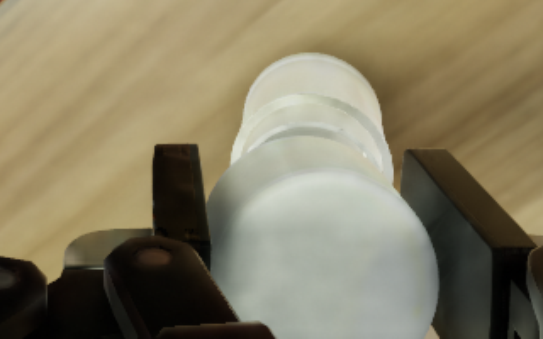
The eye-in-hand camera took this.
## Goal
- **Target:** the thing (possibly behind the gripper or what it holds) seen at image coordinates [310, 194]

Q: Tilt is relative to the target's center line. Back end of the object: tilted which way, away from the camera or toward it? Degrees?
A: Toward the camera, 5°
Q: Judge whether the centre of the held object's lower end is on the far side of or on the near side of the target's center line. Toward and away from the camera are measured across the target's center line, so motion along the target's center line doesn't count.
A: near side
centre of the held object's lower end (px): (301, 236)
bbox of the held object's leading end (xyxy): [200, 135, 403, 335]
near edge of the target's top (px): (310, 121)
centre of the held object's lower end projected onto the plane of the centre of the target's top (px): (303, 152)
